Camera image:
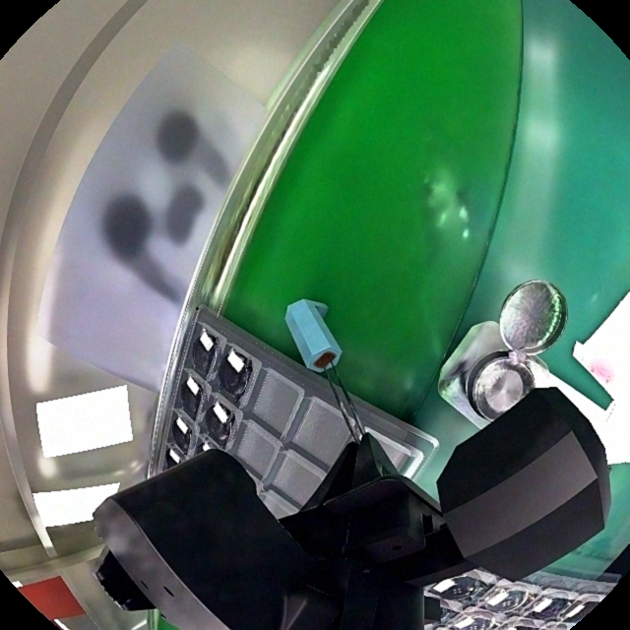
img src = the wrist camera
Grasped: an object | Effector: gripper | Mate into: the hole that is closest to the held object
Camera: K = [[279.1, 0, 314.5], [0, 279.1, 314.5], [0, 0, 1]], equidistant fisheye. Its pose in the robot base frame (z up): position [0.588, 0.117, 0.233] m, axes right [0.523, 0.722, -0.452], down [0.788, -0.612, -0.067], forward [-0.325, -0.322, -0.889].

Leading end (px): (324,358)
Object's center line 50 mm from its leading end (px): (353,420)
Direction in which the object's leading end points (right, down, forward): [-0.33, -0.69, 0.65]
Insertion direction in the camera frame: [-0.36, -0.61, 0.70]
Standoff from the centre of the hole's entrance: 1 mm
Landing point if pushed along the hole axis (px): (324,356)
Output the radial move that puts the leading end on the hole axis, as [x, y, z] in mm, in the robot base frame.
[1.7, -2.2, -3.1]
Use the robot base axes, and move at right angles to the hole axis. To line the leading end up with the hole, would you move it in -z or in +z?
-z
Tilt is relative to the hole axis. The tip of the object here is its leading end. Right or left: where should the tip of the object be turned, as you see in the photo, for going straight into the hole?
left
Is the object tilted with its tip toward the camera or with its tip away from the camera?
It's tilted 5° with its tip toward the camera.
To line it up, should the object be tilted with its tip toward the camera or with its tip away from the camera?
Tilt it 5° with its tip away from the camera.
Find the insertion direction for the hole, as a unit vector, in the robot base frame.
[-0.90, -0.11, -0.42]
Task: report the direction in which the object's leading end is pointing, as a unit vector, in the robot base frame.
[-0.92, -0.02, -0.38]
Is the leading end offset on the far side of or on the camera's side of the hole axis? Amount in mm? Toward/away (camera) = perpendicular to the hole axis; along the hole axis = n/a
Camera's side, 4 mm
